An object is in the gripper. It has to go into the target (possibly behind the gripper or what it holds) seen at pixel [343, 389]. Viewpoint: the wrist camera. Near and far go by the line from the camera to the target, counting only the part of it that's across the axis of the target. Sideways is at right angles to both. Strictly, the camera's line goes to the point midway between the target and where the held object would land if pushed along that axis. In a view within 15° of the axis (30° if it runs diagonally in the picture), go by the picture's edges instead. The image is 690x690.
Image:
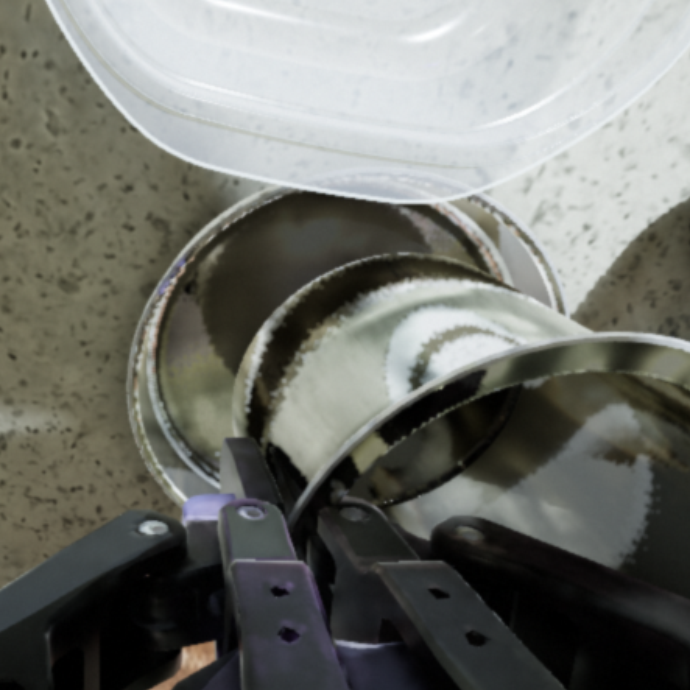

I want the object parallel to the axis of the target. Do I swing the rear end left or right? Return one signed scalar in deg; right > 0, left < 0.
-3

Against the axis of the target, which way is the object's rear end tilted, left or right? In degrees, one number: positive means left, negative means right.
-3
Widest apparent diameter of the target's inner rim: 433 px
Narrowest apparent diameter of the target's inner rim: 360 px

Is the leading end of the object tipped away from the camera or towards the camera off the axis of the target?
Towards

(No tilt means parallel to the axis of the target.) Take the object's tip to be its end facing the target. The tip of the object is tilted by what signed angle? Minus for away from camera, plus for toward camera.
+2°
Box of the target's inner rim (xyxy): [136, 181, 560, 551]
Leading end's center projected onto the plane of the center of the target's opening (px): (367, 377)
